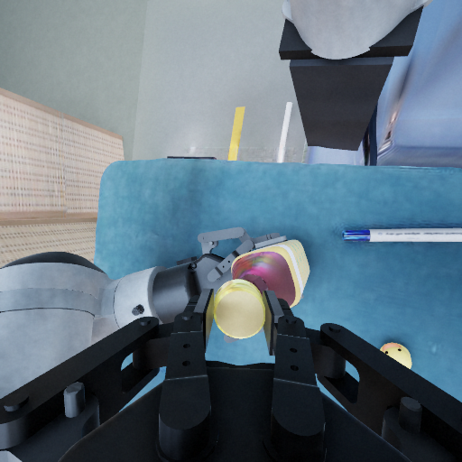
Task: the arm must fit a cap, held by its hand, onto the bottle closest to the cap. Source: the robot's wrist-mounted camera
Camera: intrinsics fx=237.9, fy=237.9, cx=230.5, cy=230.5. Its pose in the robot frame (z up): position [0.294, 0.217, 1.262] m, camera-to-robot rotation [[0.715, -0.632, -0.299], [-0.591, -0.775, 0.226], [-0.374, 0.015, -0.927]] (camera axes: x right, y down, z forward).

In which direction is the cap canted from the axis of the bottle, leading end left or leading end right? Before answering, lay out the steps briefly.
Leading end at (238, 302)
20 mm back along its center line: (238, 312)
If it were straight, that would be at (227, 312)
The difference has a component of 11.0 px right
At about 1.54 px/mm, that's 11.0 / 1.54 = 7.1 mm
Its rear end leans asin(7.1 / 20) = 21° that way, so its leading end points left
So: left
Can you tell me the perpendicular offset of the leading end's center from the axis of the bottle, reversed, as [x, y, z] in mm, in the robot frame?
[-0.6, 0.5, 0.0]
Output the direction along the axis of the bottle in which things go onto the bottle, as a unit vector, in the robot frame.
[0.00, 0.00, -1.00]
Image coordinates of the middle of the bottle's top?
(244, 296)
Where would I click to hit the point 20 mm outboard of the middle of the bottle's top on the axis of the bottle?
(235, 304)
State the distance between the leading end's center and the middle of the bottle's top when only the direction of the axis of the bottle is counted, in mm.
16.1 mm
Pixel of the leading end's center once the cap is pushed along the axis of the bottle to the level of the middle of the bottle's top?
(245, 296)
